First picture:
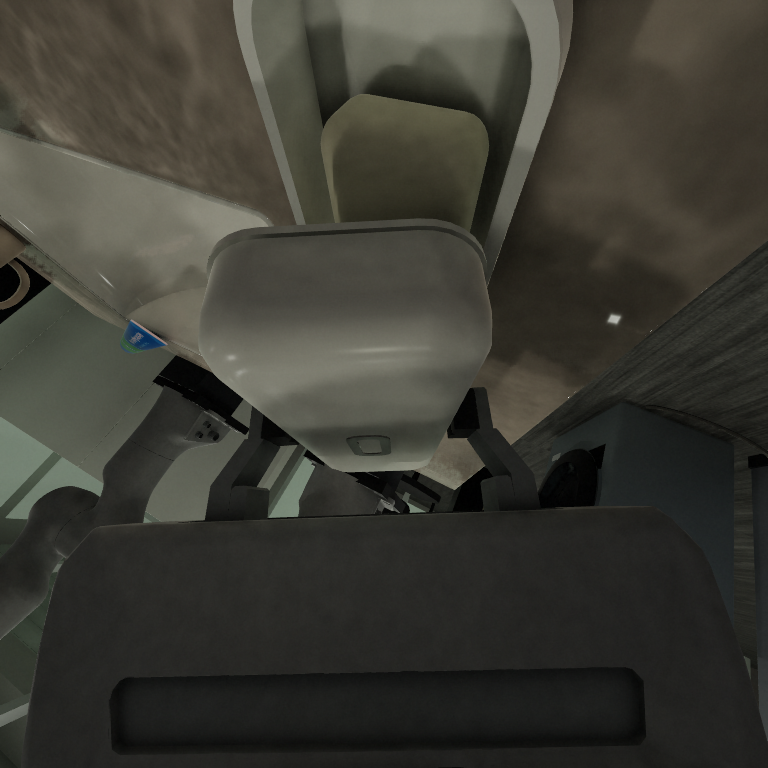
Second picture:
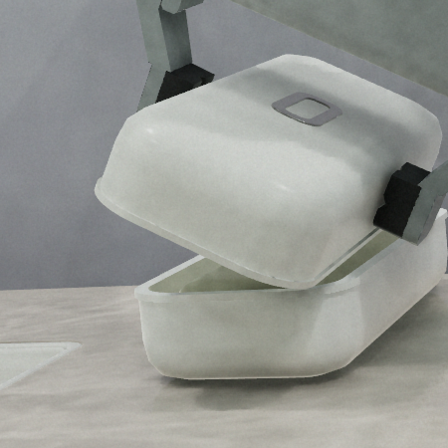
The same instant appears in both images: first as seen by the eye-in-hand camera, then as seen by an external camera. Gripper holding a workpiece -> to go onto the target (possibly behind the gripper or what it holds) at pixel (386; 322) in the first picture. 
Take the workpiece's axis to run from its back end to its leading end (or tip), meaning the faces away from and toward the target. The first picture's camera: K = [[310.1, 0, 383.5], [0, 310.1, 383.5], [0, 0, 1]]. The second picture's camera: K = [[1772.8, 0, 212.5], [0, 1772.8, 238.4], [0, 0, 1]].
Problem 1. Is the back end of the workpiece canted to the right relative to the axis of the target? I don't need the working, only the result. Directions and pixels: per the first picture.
Yes
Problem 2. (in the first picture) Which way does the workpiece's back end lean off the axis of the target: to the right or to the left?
Right
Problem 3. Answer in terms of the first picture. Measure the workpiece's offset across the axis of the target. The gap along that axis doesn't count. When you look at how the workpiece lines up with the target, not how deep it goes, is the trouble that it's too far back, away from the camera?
Yes
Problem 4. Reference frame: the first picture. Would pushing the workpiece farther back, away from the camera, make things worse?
Yes
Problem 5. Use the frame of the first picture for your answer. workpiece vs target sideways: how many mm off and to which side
6.8 mm, right
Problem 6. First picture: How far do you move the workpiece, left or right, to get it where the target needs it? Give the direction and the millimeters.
6.8 mm left
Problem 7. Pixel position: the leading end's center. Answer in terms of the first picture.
(369, 383)
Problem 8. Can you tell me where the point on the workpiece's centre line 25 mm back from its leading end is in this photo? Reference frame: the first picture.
(370, 441)
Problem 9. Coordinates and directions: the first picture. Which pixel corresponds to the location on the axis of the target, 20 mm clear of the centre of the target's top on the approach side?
(363, 361)
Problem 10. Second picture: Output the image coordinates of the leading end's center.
(276, 190)
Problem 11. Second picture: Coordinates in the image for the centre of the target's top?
(294, 247)
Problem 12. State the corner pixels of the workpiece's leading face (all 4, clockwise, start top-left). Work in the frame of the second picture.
(74, 194), (261, 109), (434, 187), (296, 300)
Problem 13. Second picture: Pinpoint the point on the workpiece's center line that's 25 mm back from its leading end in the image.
(305, 115)
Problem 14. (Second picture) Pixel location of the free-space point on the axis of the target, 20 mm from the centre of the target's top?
(288, 184)
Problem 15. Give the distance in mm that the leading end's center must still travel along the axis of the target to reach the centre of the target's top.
20.3 mm
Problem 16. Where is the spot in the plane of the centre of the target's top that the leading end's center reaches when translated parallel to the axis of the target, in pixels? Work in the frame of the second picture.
(282, 257)
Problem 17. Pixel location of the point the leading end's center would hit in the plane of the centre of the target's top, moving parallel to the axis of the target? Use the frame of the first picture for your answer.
(390, 347)
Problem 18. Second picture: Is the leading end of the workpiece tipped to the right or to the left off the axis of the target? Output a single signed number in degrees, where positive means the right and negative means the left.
-25
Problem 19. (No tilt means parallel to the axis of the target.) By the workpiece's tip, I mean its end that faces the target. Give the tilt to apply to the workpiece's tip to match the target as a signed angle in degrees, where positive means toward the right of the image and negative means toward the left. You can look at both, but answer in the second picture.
+25°
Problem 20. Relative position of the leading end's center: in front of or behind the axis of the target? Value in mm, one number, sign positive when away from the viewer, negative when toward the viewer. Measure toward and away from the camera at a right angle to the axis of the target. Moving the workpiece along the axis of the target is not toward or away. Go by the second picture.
-17.0
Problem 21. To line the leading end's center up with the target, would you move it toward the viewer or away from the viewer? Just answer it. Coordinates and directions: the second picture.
Away
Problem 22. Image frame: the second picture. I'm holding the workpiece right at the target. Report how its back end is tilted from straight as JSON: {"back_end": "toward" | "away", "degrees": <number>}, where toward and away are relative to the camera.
{"back_end": "toward", "degrees": 12}
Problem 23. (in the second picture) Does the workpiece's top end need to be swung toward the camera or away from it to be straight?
The top end needs to be swung away from the camera.
